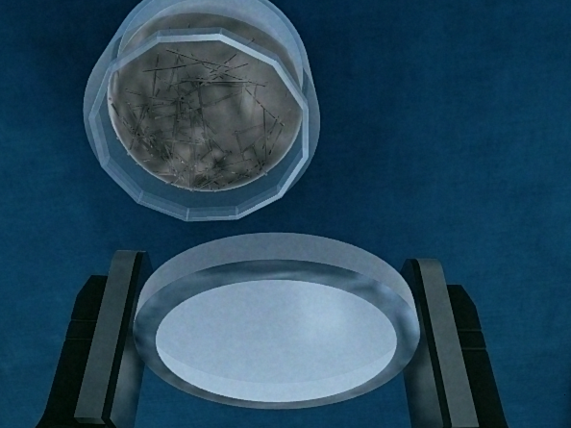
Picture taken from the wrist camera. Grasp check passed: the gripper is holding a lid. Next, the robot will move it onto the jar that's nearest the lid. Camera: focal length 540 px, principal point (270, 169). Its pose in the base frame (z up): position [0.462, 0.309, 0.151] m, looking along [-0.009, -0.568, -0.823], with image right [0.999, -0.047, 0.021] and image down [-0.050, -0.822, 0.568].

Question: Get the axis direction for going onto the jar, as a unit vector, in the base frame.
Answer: [0.00, 0.00, -1.00]
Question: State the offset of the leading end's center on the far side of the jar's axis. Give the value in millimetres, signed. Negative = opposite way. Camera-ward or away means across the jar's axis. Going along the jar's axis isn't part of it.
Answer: 25.8
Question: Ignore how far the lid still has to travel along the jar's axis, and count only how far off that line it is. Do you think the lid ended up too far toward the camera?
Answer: No
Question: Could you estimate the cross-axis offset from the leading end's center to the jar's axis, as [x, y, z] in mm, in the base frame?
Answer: [-16.5, 27.9, 0.0]
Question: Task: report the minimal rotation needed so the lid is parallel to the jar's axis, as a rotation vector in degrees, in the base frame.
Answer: [-8, 2, 0]
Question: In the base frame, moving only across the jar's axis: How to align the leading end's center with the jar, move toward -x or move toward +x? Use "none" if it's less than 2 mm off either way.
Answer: -x
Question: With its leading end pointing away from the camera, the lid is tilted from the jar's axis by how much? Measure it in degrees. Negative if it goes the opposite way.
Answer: -9
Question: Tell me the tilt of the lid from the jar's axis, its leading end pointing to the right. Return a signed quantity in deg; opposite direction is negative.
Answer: 1
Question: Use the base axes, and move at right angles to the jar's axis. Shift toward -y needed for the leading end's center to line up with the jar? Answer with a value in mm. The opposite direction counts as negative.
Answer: -27.9
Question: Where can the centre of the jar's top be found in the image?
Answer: (201, 138)
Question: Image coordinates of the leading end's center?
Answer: (275, 320)
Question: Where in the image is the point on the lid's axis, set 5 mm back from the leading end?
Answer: (275, 341)
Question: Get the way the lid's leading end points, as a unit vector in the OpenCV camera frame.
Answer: [0.01, -0.68, 0.73]
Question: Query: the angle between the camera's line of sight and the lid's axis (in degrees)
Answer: 59°
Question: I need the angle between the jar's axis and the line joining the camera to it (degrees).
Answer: 32°
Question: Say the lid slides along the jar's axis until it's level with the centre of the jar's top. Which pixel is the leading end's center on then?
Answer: (272, 220)
